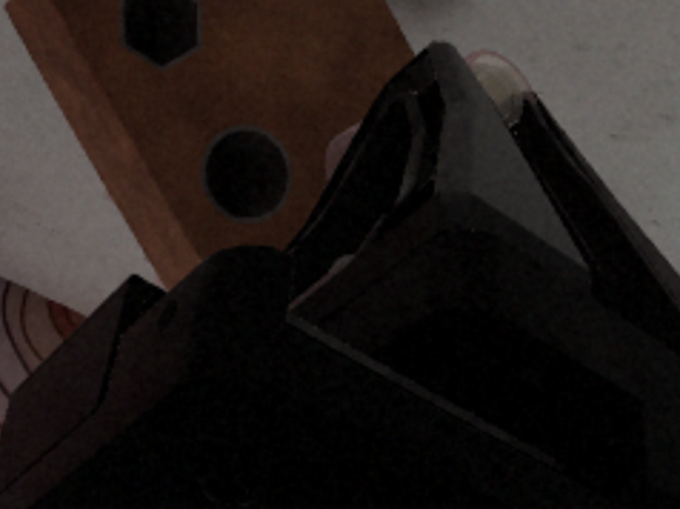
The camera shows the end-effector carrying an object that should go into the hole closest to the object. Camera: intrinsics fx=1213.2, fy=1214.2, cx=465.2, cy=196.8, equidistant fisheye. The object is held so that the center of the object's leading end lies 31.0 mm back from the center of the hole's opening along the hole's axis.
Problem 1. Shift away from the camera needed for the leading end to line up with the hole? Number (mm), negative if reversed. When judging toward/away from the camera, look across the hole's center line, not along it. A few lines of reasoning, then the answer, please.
Leading end at [360, 172], hole at [247, 174]
Gap along the axis ≈ 31.0 mm
Pushed straight in, it lands at [287, 191]
Its miss has a component of 33.6 px away from the camera
Scale that way ≈ 4.68 px/mm
Offset = 33.6 / 4.68 = 7.2 mm
Answer: -7.2
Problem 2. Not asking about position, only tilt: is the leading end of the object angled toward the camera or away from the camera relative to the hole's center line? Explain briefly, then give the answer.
If it were straight, the object would be seen about 29° from end-on
It's seen about 42° from end-on
Its tail end leans 42 - 29 = 13° away from the camera, so its leading end points toward the camera
Answer: Toward
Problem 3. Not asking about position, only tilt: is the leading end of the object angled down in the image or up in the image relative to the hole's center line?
Down
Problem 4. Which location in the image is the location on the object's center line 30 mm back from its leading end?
[473, 110]
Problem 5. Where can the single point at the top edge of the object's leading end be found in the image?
[344, 132]
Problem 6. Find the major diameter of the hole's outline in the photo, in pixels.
89 px
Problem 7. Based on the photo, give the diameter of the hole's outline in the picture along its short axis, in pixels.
80 px
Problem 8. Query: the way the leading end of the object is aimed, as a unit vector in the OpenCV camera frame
[-0.65, 0.31, 0.70]
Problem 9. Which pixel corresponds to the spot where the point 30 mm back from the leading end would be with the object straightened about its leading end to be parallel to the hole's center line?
[452, 149]
